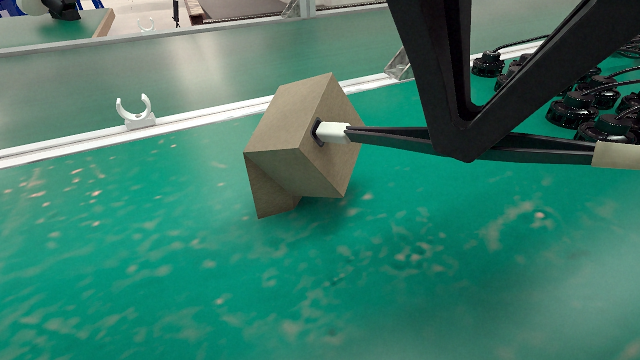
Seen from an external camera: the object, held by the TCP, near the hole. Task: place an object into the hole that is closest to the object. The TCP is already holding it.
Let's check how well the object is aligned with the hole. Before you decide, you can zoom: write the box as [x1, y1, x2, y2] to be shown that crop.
[280, 70, 380, 170]
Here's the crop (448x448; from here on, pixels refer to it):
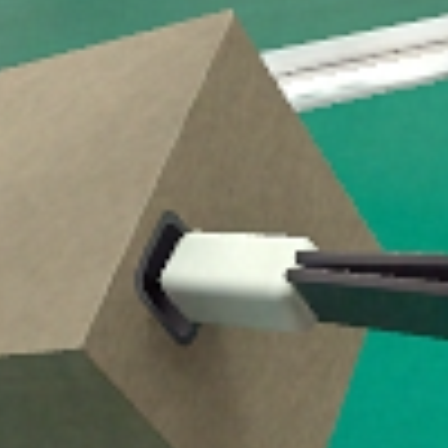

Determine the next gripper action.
Tilt the object's rear end 8.5° toward the top of the picture and 5.4° further from the camera, pivoting on its leading end. Roll it 2.1° clockwise, as seen from its rear end. Then guide it straight in.

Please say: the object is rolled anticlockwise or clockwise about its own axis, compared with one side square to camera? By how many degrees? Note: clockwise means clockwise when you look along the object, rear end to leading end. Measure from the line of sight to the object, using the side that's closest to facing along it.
Clockwise, 34.6°
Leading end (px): (184, 276)
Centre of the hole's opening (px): (177, 279)
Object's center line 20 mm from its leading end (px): (320, 287)
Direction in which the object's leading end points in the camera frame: [-0.74, -0.17, 0.65]
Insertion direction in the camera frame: [-0.79, 0.00, 0.61]
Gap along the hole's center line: 0.9 mm
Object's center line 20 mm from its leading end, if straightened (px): (329, 259)
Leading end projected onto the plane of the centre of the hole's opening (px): (178, 277)
